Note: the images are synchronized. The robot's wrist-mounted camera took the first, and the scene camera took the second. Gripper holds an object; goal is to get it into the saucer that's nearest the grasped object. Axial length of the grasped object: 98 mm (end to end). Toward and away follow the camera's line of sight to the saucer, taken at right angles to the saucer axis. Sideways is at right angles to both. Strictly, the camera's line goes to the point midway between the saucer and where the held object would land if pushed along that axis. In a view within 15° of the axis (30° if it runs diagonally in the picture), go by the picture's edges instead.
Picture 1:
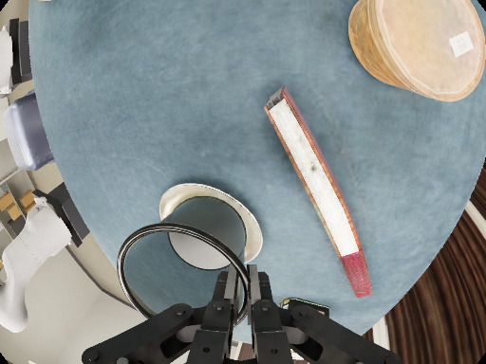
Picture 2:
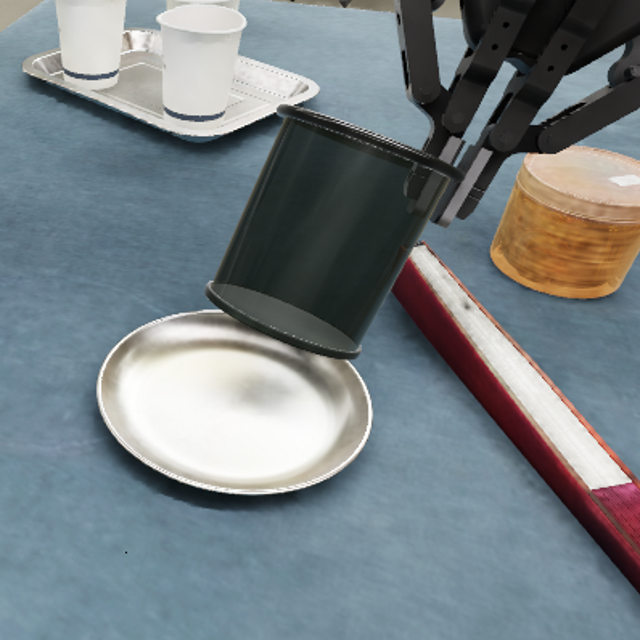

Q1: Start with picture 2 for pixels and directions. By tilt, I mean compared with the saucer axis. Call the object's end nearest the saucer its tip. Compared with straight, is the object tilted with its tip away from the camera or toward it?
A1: It's tilted with its tip toward the camera.

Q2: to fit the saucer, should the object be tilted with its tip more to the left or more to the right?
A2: right

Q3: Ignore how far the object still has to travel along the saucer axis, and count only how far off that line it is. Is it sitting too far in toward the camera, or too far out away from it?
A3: Too far out away from it

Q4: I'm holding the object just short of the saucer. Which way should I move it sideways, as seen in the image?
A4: Left.
